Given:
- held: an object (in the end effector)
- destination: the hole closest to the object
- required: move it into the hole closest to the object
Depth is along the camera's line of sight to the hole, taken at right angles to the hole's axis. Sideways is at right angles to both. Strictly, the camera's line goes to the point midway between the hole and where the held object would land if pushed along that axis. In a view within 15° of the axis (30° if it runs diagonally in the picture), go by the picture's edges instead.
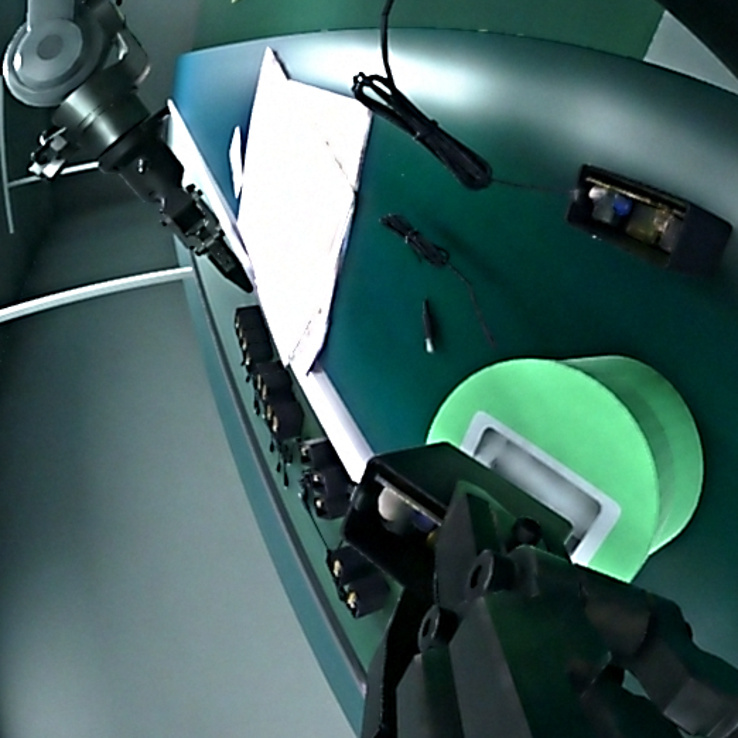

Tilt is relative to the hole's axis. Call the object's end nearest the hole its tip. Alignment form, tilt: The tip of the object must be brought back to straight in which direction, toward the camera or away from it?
The tip must be brought back 10° toward the camera.
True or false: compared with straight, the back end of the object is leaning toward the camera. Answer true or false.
true
